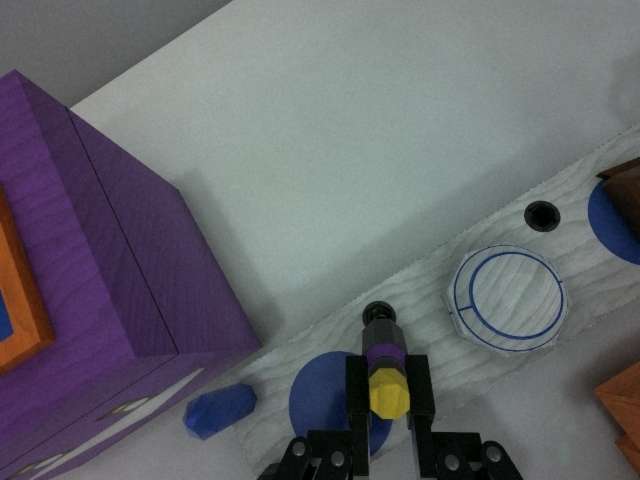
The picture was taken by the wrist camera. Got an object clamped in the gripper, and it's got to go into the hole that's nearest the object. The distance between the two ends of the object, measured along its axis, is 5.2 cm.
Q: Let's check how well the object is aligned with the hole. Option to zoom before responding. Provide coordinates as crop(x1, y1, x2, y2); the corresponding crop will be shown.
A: crop(330, 270, 430, 370)
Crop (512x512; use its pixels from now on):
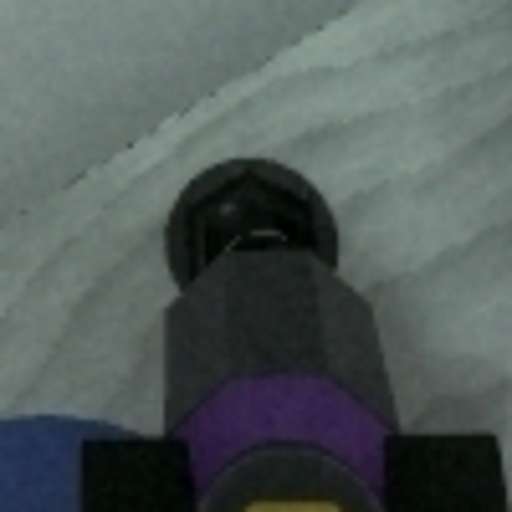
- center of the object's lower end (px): (260, 266)
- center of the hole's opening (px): (251, 243)
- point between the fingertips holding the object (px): (280, 449)
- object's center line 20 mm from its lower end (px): (274, 386)
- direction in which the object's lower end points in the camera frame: [0.12, -0.18, 0.98]
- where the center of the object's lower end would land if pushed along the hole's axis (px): (260, 270)
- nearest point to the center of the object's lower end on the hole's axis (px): (251, 237)
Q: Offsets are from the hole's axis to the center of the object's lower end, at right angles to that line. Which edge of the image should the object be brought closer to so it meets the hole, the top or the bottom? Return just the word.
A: top
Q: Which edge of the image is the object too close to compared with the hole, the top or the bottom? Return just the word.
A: bottom
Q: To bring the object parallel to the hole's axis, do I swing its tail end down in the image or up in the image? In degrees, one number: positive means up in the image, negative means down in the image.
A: 25
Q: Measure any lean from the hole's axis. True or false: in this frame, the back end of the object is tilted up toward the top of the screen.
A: False
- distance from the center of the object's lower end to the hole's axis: 2.3 mm
